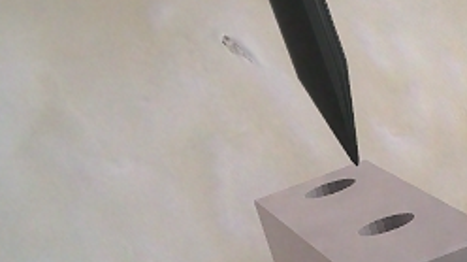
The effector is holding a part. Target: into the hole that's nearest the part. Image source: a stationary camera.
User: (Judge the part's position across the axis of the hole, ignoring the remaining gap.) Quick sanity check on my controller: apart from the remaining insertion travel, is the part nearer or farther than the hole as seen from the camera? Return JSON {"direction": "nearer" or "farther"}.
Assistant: {"direction": "farther"}
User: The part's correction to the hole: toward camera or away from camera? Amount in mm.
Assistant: Toward camera, 9.3 mm.
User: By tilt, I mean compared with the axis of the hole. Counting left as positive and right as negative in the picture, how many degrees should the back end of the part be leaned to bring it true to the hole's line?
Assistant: -2°
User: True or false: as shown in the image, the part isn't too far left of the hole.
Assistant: False
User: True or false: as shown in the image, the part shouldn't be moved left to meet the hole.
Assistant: True
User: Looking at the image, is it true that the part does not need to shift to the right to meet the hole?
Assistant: No
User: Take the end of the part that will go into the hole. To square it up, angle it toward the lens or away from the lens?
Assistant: Away from the lens
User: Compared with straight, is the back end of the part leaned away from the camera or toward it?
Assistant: Away from the camera
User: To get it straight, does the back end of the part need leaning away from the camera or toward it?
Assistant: Toward the camera
